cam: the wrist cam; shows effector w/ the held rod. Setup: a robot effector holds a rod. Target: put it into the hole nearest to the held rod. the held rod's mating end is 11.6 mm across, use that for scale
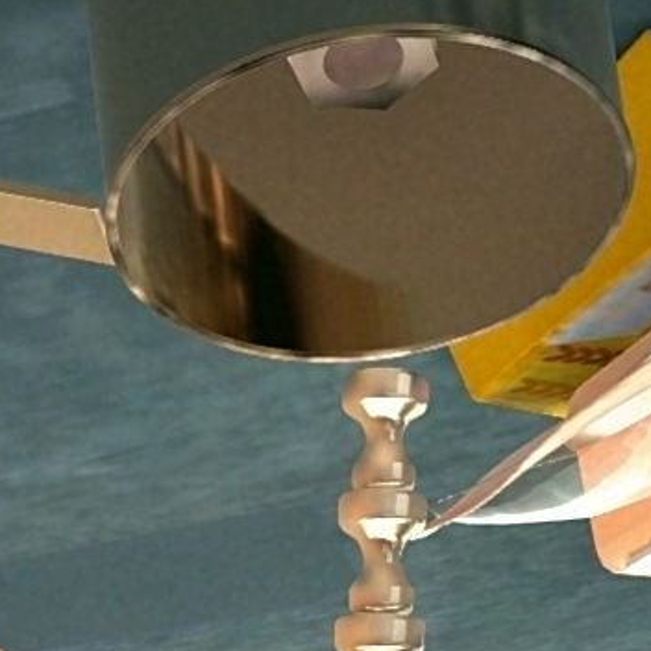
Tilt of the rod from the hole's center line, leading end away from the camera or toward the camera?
Toward
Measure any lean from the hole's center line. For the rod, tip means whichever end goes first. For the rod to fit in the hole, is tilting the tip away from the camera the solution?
Yes
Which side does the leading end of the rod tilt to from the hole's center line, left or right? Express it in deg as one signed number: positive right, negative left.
8
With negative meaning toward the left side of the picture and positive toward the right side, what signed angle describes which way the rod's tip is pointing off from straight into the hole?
+8°
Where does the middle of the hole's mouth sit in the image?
[363, 60]
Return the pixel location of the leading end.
[385, 379]
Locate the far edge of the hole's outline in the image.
[367, 88]
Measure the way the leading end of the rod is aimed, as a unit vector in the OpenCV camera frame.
[0.02, -0.97, 0.24]
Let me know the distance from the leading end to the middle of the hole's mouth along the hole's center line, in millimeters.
55.2 mm
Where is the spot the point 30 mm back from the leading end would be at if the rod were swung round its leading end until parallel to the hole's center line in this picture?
[414, 588]
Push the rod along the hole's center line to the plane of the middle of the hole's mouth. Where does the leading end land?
[341, 66]
